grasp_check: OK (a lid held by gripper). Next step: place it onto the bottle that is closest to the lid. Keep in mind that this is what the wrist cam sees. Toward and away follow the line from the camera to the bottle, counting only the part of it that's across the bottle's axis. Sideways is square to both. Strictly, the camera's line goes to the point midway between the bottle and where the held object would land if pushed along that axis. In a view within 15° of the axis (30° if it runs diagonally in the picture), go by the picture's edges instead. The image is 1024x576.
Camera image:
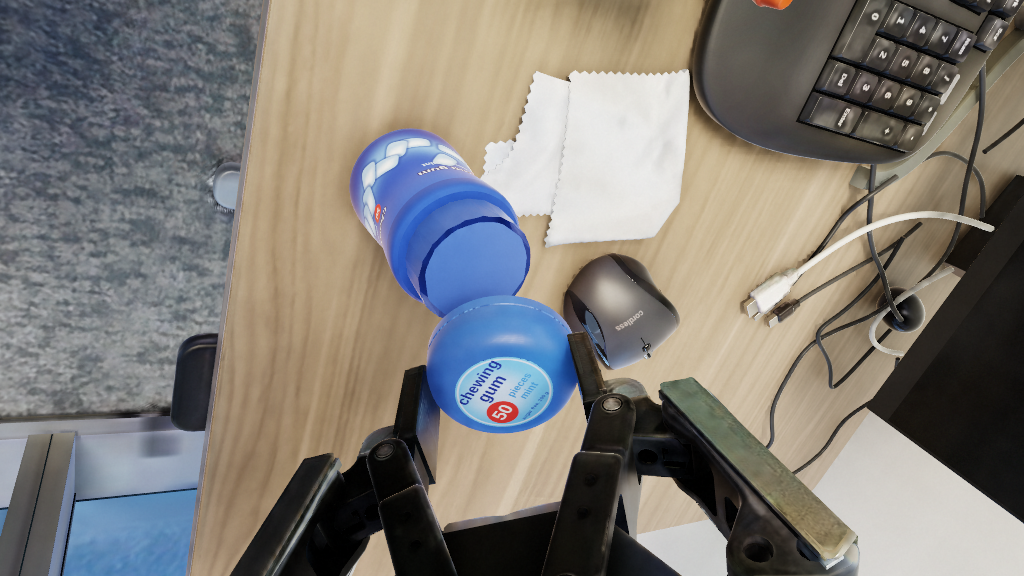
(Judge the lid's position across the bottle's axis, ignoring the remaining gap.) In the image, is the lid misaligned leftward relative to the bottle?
Yes

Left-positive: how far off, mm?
11.0 mm

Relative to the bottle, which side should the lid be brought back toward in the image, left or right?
Right

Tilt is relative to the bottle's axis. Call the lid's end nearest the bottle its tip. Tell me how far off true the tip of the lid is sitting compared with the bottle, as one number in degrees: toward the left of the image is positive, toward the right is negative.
-20°

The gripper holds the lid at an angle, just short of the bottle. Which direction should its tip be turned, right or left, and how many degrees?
Left, 20 degrees

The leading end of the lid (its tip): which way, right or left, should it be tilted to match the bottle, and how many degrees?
Left, 20°

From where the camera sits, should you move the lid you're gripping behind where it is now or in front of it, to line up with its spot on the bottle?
In front

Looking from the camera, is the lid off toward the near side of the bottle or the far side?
Far side

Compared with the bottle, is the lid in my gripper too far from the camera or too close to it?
It's too far from the camera.
